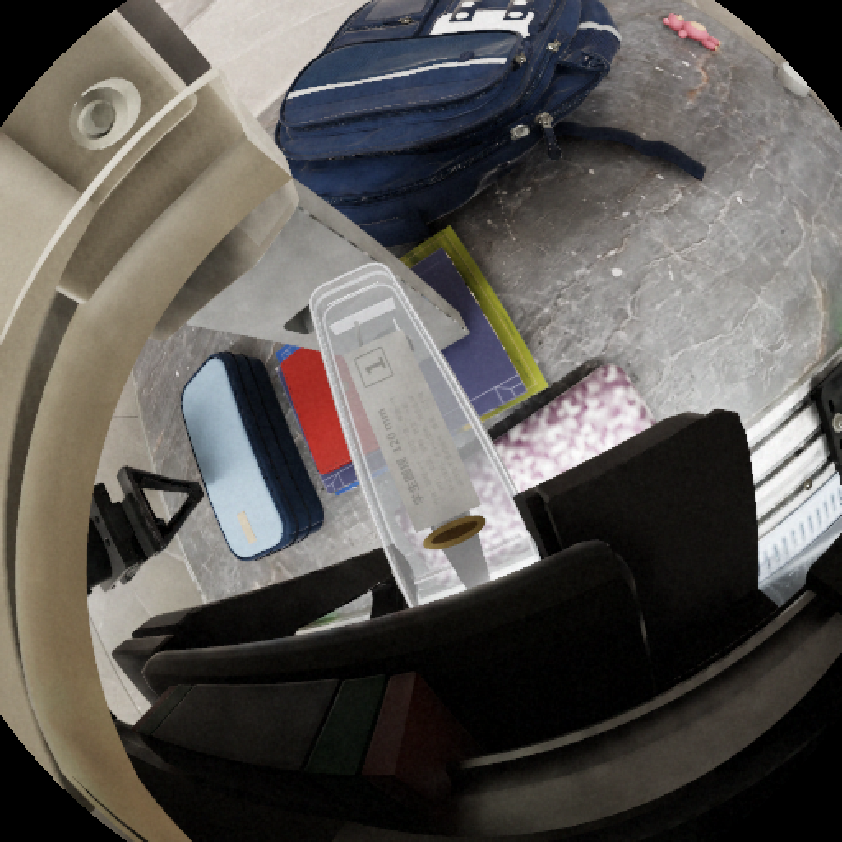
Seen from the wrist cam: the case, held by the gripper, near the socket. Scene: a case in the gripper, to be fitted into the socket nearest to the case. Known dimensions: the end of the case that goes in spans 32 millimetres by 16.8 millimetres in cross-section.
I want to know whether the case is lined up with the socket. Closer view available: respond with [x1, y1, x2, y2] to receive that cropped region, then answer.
[140, 40, 600, 500]
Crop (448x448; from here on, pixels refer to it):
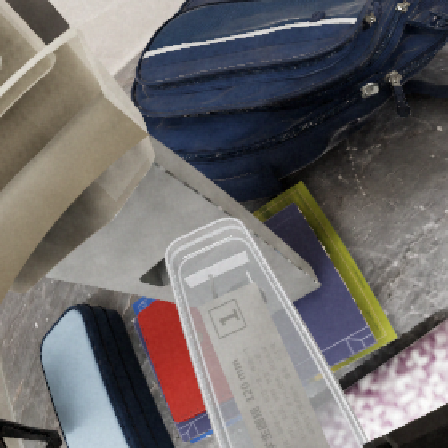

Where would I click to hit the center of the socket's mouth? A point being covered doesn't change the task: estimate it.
(178, 262)

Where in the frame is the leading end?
(202, 236)

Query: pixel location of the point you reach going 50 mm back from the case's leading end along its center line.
(253, 355)

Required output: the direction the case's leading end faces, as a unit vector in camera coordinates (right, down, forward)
[-0.40, -0.90, 0.18]

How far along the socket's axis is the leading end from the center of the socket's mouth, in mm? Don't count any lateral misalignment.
1 mm

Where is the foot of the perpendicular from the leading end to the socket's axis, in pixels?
(179, 264)

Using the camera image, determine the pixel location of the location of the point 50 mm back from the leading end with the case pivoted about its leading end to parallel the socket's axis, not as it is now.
(256, 356)

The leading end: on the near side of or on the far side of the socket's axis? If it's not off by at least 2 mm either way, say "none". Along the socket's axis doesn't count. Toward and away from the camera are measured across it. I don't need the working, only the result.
near side

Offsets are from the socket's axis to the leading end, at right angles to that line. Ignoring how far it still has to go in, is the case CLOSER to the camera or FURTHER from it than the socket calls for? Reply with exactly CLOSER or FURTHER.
CLOSER

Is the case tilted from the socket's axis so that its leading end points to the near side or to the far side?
far side

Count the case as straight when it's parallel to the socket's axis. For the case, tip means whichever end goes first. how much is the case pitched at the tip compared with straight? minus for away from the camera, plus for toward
-3°

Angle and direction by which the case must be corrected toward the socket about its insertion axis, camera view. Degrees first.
21° counterclockwise

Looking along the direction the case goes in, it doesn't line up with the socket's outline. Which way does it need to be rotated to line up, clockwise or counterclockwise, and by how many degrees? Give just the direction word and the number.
counterclockwise 21

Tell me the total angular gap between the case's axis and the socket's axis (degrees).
3°
